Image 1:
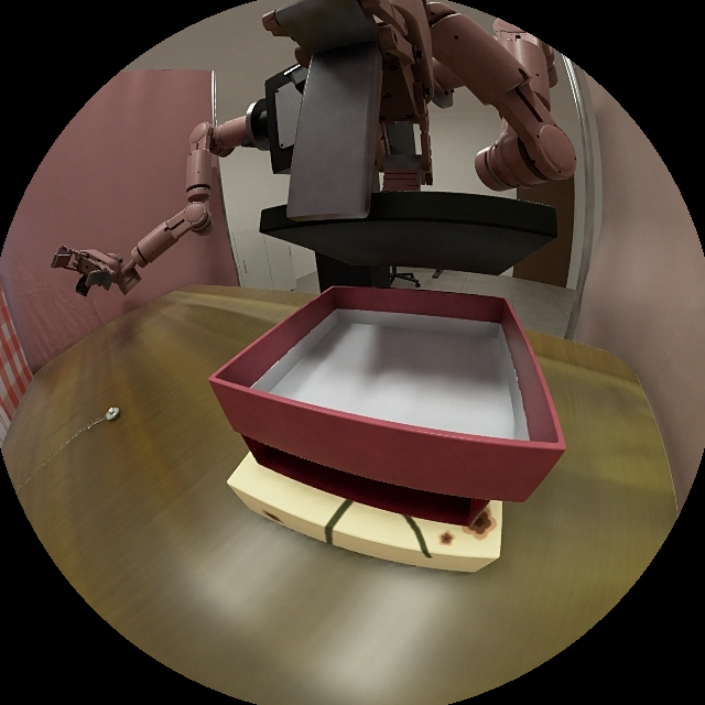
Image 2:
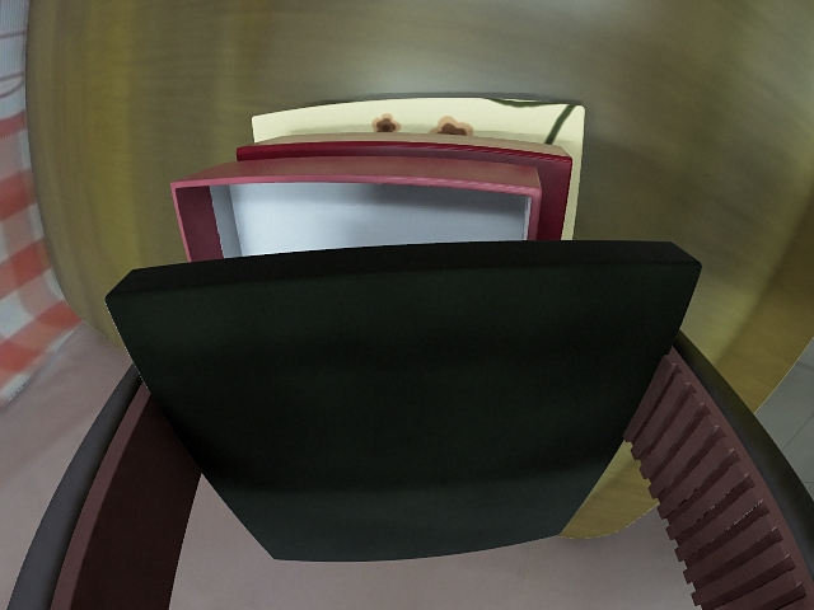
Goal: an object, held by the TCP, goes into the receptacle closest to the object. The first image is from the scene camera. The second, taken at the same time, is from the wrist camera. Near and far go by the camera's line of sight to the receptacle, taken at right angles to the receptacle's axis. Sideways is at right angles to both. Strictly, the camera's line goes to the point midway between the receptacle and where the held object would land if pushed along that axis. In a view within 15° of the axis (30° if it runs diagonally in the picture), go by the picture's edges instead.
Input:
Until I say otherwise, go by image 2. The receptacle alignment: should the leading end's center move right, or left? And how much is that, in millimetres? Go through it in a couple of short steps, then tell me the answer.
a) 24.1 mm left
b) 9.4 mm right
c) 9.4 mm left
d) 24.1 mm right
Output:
Leading end at x=416, y=450, receptacle at x=332, y=357
Gap along the axis ≈ 19.0 mm
Pushed straight in, it lands at x=439, y=382
Its miss has a component of 107.0 px right
Scale that way ≈ 4.44 px/mm
Offset = 107.0 / 4.44 = 24.1 mm
Final answer: a
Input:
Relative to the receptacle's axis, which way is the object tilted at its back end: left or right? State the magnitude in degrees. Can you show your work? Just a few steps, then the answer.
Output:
Leading end at x=416, y=450
10 mm back along its center line: x=422, y=496
If it were straight, that would be at x=400, y=494
The difference has a component of 19.5 px right
At about 5.84 px/mm, that's 19.5 / 5.84 = 3.3 mm
Its back end leans asin(3.3 / 10) = 19° that way, so its leading end points left
Final answer: 19° right
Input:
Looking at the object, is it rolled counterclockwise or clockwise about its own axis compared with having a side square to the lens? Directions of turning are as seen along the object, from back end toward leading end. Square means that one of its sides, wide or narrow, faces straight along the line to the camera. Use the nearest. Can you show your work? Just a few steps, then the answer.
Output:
Across its leading end, its midline runs from x=219, y=452 to x=602, y=422
Square to the camera, that would run from x=224, y=459 to x=606, y=414
So it's rolled about 4° clockwise
Final answer: clockwise
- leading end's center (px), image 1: x=413, y=253
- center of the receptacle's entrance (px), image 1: x=397, y=326
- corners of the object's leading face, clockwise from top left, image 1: x=257, y=233, x=559, y=238, x=498, y=276, x=351, y=265
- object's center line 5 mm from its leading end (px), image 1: x=413, y=240
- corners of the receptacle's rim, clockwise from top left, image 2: x=173, y=186, x=534, y=194, x=479, y=487, x=248, y=425
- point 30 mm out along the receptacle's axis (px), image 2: x=265, y=454
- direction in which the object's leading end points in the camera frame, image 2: [-0.08, -0.53, 0.84]
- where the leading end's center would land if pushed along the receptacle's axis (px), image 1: x=413, y=299
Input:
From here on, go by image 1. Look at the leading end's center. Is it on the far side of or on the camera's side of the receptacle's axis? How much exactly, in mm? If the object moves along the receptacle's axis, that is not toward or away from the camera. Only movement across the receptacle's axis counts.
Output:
24.9 mm to the far side
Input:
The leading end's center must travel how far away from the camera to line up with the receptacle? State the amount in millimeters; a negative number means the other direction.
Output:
-24.9
